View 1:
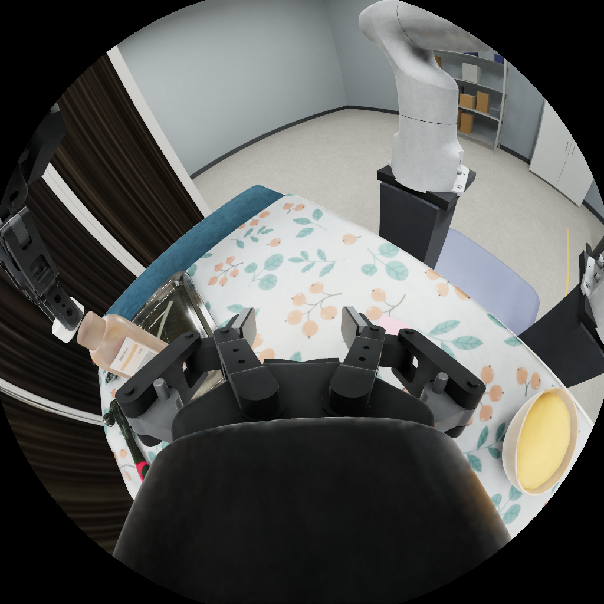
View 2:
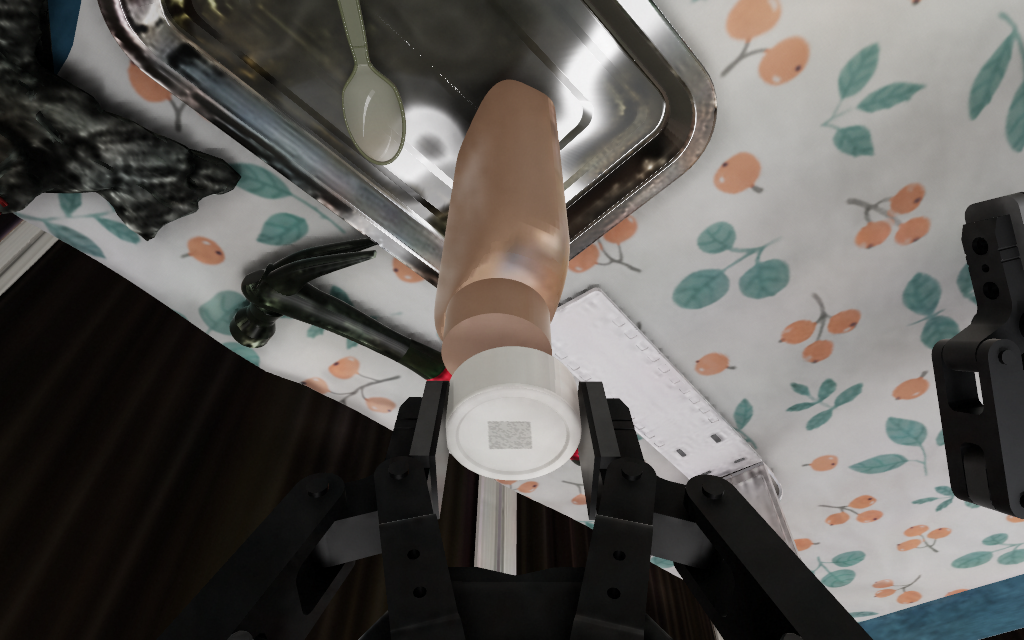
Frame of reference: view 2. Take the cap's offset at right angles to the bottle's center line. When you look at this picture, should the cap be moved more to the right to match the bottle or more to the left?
left

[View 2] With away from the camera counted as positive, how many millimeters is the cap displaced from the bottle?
4 mm

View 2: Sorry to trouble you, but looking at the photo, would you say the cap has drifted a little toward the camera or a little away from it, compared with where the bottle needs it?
away

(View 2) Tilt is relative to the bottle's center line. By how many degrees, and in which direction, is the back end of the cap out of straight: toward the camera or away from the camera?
5°, toward the camera

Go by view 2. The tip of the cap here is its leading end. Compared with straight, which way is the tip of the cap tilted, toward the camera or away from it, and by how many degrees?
Away from the camera, 5°

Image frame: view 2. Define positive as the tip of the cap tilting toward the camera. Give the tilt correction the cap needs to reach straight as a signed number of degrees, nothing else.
5
